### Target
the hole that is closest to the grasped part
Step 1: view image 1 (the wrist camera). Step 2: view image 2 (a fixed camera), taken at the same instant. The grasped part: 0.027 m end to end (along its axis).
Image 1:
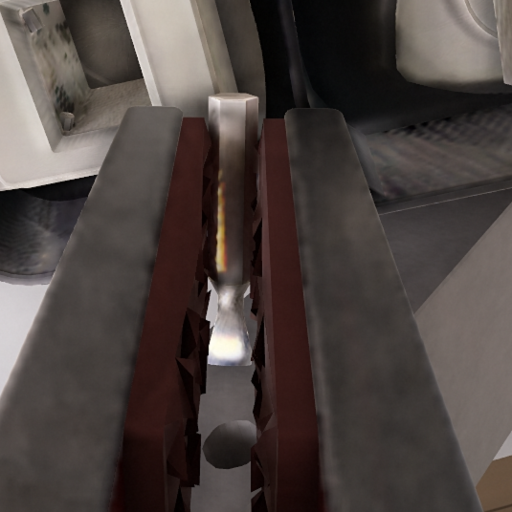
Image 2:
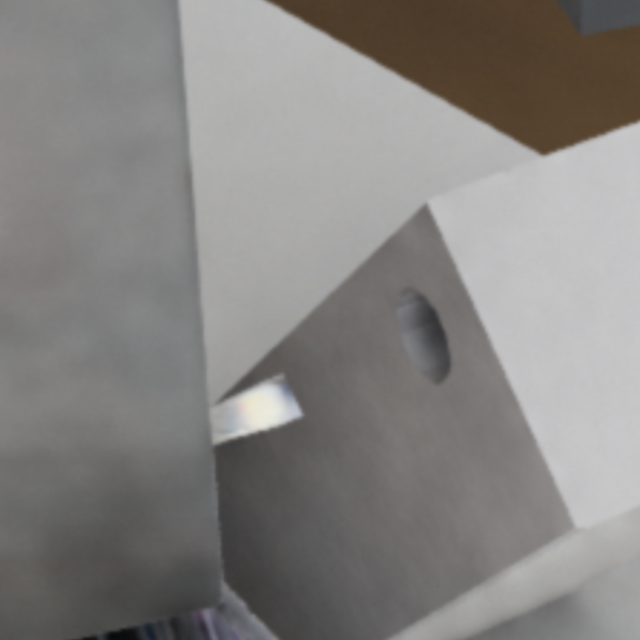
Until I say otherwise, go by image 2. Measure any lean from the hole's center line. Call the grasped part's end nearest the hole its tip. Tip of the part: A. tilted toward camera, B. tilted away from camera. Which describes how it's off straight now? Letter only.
A
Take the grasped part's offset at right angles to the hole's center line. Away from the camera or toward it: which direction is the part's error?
Away from the camera.
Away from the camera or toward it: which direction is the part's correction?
Toward the camera.
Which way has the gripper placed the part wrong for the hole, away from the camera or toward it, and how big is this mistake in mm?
Away from the camera, 2.7 mm.
